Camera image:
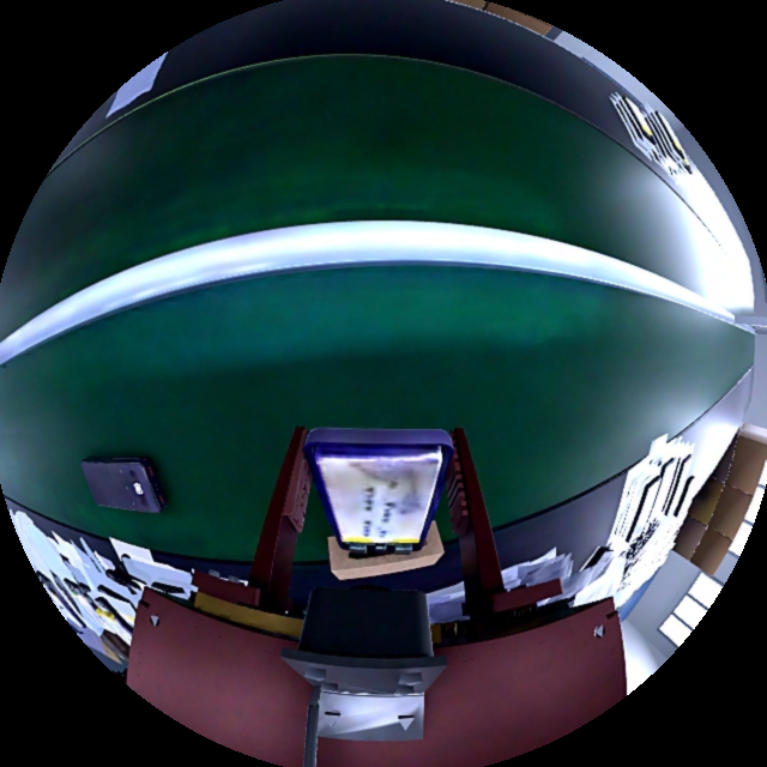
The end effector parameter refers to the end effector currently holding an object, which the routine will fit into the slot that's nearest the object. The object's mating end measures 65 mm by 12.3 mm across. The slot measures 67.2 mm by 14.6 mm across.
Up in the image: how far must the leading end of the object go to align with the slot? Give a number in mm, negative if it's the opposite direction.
1.1
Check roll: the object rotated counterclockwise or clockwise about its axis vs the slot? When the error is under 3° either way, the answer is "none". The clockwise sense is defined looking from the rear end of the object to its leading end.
clockwise
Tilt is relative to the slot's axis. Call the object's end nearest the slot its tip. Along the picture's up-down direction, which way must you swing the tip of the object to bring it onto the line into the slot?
Upward
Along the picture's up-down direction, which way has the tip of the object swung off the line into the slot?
Downward
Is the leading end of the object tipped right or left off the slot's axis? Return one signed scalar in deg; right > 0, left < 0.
1
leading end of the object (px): (380, 548)
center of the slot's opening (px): (386, 546)
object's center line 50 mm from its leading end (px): (380, 524)
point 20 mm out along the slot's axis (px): (386, 540)
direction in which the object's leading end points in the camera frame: [0.00, 0.80, 0.60]
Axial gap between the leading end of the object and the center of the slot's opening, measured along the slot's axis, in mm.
Can't tell exactly from nearly end-on: roughly 0 to 19 mm. A look from the side would settle it.
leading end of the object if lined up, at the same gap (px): (386, 546)
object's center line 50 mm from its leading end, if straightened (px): (380, 529)
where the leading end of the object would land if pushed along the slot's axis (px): (380, 548)
